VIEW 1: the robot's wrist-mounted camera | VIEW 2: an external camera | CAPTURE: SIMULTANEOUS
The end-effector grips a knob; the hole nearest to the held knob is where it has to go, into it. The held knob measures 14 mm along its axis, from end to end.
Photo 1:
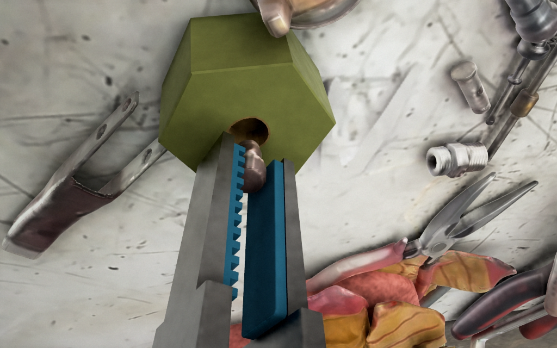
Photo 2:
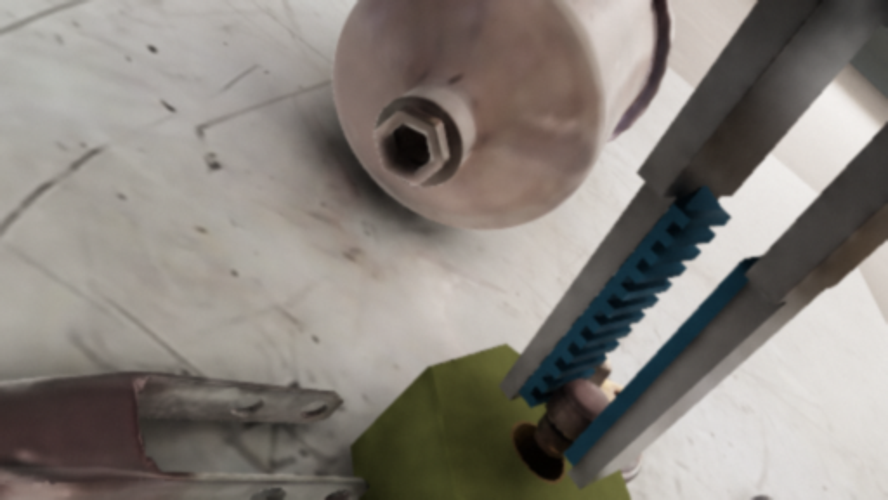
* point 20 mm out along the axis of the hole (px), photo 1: x=254, y=181
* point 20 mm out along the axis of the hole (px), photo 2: x=607, y=393
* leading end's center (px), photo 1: x=248, y=147
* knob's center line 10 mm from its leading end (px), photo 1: x=247, y=171
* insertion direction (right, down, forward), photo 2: [-0.58, 0.65, 0.49]
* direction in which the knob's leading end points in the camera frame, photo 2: [-0.48, 0.72, 0.50]
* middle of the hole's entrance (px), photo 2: x=539, y=450

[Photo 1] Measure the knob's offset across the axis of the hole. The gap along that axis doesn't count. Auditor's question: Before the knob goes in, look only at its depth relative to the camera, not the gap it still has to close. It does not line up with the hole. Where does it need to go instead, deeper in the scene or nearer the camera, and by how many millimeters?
Nearer the camera, 2 mm

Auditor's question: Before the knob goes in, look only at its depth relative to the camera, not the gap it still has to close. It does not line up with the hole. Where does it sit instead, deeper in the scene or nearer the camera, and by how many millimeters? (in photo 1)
Deeper in the scene, 2 mm
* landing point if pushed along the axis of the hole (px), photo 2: x=535, y=454
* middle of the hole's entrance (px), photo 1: x=248, y=133
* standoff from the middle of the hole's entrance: 4 mm
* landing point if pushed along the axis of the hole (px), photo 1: x=247, y=138
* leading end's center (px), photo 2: x=550, y=442

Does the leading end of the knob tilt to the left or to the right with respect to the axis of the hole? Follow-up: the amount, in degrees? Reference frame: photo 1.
right, 7°

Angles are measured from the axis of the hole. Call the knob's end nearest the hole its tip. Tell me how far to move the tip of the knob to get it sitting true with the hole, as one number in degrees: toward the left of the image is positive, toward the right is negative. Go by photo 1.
7°
